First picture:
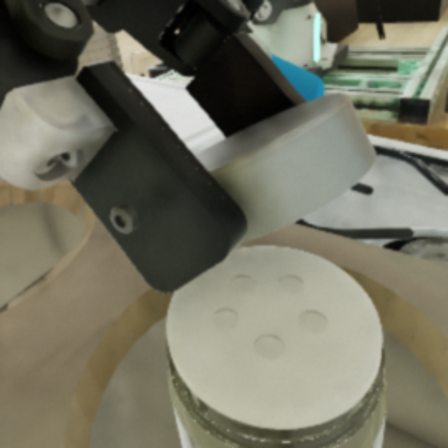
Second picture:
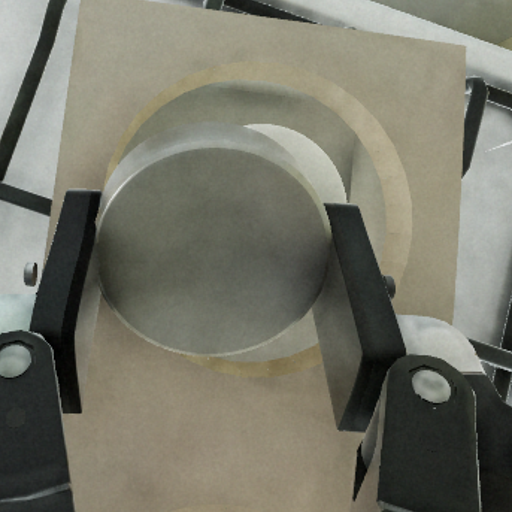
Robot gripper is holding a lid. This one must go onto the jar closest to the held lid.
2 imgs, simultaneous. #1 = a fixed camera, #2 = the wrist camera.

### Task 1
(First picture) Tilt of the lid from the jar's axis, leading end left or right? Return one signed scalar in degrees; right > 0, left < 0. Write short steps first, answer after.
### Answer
Leading end at (268, 195)
10 mm back along its center line: (247, 153)
If it were straight, that would be at (266, 153)
The difference has a component of 18.9 px left
At about 4.96 px/mm, that's 18.9 / 4.96 = 3.8 mm
Its back end leans asin(3.8 / 10) = 22° that way, so its leading end points right
Final answer: 22
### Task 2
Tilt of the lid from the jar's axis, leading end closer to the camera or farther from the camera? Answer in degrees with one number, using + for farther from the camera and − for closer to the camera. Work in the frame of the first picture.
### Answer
-17
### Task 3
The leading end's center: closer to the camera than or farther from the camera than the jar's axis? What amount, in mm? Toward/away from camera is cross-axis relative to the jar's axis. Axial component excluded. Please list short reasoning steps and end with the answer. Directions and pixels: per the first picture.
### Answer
The first picture: leading end at (268, 195), jar at (267, 309)
The second picture: leading end at (207, 226), jar at (266, 207)
Let g be the gap along the axis, d the offset away from the first picture's camera, and s the offset to the right in the first picture
s ≈ 1.6 mm
In the first picture it looks 22.4 mm out along the axis: 0.69 g + 0.73 d - 0.01 s = 22.4
In the second picture it looks -12.4 mm out along the axis: 0.28 g - 0.95 d - 0.15 s = -12.4
Solving: g = 14.4 mm, d = 17.1 mm
Final answer: Farther, 17.1 mm
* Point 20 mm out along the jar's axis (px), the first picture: (261, 222)
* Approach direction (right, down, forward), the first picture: [0.14, 0.89, 0.43]
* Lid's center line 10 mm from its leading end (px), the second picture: (210, 248)
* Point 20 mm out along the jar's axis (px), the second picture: (294, 201)
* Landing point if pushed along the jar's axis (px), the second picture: (195, 228)
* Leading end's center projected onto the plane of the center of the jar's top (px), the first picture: (271, 250)
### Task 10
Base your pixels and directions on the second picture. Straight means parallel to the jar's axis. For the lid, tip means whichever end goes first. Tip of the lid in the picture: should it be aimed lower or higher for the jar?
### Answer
lower
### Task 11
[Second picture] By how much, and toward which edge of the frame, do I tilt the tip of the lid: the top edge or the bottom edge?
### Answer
27° toward the bottom edge
